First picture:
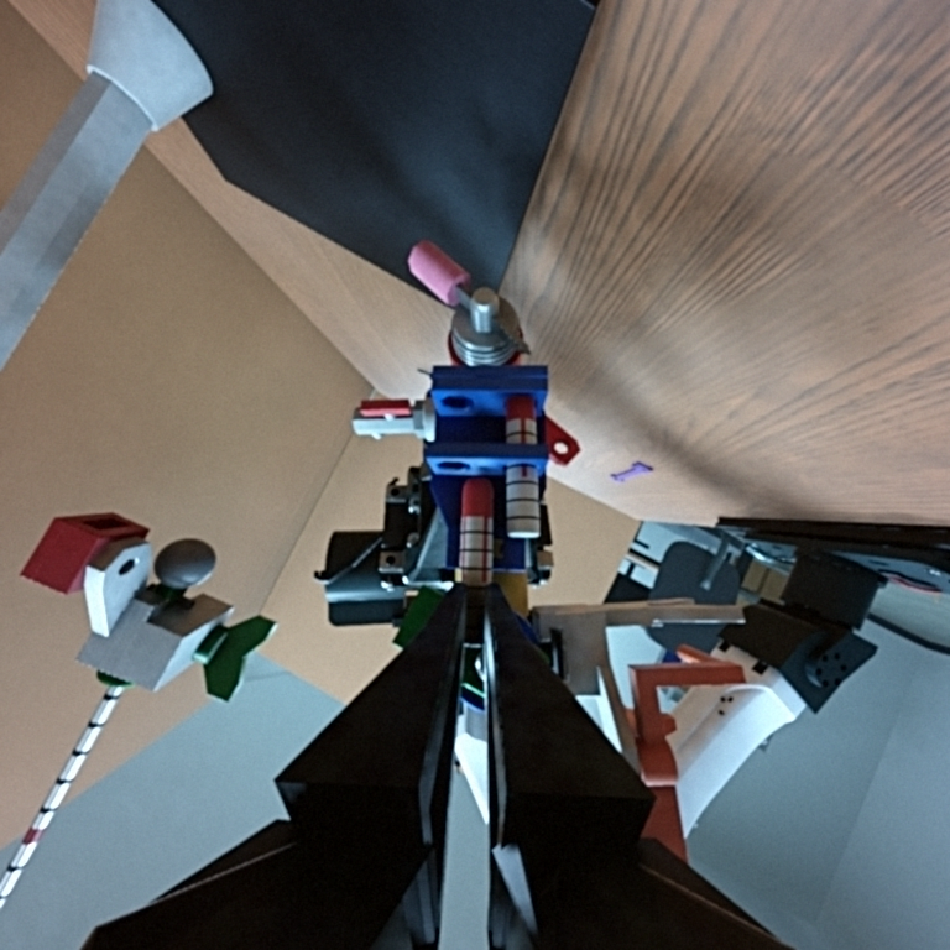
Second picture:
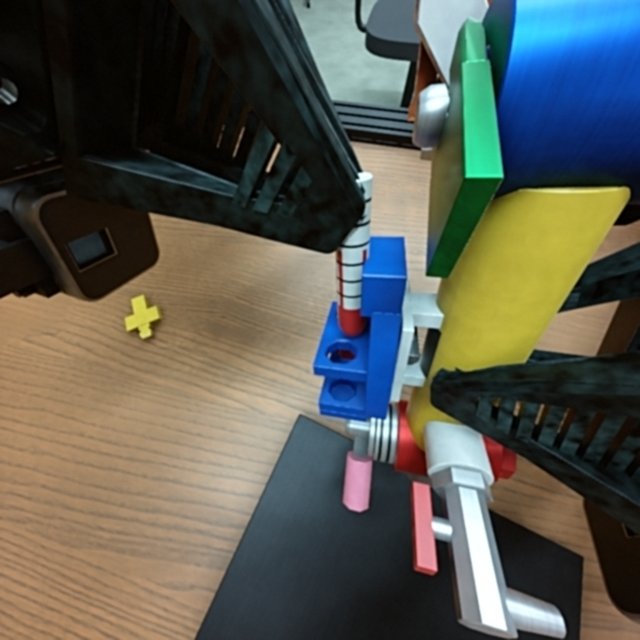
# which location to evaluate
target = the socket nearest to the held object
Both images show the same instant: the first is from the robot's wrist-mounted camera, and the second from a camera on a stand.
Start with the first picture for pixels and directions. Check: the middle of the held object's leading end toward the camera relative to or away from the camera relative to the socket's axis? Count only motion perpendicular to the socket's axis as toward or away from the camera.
Away

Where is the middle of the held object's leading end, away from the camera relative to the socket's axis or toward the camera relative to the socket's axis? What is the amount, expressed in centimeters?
Away, 0.20 cm

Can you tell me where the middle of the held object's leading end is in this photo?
[478, 479]

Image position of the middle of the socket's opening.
[454, 466]

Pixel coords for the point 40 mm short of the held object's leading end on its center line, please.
[474, 619]

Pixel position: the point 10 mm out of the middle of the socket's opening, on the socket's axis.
[453, 498]

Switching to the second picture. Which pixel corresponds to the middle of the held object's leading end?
[352, 329]

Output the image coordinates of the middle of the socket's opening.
[341, 351]

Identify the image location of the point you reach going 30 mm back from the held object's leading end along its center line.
[352, 244]

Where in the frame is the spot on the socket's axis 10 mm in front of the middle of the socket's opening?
[340, 328]

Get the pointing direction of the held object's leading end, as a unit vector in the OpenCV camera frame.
[0.08, 0.77, 0.63]

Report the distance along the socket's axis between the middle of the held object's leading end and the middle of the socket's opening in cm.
0.36 cm

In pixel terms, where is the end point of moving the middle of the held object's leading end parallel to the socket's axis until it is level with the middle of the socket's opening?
[351, 337]

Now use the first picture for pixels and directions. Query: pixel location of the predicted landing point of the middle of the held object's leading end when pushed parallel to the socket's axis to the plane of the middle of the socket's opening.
[478, 468]

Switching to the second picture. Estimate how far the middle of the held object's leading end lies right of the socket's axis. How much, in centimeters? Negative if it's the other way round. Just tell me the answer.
0.37

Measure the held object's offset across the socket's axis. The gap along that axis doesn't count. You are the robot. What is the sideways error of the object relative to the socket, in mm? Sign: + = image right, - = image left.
+3.7 mm
